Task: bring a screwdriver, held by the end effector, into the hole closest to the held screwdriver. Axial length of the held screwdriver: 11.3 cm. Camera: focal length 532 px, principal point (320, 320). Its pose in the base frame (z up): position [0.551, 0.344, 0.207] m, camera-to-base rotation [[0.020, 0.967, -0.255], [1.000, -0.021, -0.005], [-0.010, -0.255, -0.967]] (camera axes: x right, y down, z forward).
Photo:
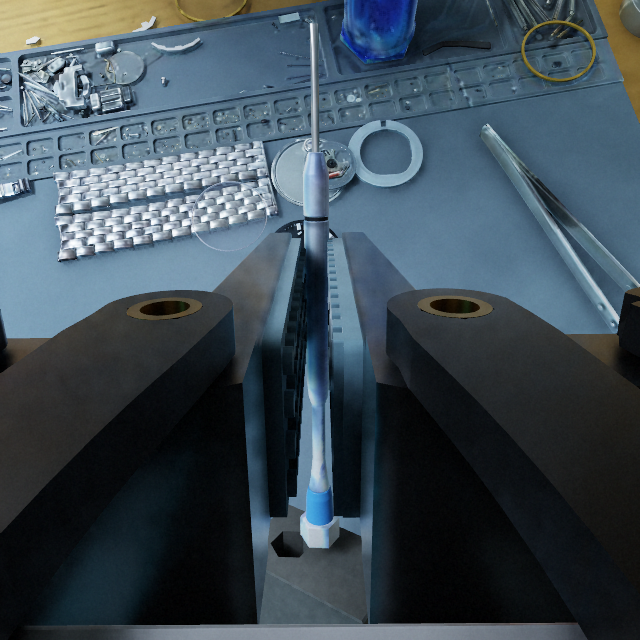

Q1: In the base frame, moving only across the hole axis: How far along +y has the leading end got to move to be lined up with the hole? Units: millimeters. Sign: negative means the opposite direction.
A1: -7.5
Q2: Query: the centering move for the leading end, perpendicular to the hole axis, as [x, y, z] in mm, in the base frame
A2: [-1.6, -7.5, -2.3]
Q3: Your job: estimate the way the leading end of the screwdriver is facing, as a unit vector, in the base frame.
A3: [0.83, -0.01, -0.55]
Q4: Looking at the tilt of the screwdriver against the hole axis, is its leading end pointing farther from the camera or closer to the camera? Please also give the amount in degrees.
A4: closer, 1°
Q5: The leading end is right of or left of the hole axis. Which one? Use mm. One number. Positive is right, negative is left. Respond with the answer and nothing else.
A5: +7.4
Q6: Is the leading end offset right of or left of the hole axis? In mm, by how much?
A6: right, 7.4 mm
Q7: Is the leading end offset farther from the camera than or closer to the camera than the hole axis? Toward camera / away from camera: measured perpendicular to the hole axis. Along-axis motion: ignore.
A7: closer
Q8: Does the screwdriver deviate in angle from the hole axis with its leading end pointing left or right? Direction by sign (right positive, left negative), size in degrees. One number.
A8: -1
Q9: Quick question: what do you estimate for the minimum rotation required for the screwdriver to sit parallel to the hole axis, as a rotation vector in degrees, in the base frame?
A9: [0, 1, 1]
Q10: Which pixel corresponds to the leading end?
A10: (319, 536)
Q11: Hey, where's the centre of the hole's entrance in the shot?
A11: (290, 543)
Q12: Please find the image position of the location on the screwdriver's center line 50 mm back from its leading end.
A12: (317, 348)
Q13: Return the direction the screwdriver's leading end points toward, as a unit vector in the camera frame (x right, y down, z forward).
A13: [0.01, 0.95, 0.32]
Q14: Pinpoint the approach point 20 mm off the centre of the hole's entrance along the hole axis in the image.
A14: (287, 477)
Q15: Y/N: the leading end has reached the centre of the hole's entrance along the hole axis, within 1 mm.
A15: no
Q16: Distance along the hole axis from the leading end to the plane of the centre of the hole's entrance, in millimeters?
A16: 4.6 mm
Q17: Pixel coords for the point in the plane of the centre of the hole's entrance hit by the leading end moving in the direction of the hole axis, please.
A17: (320, 551)
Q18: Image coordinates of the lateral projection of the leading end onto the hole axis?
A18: (290, 529)
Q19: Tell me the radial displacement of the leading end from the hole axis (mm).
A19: 8.0 mm
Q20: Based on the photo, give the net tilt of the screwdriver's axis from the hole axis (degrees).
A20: 1°
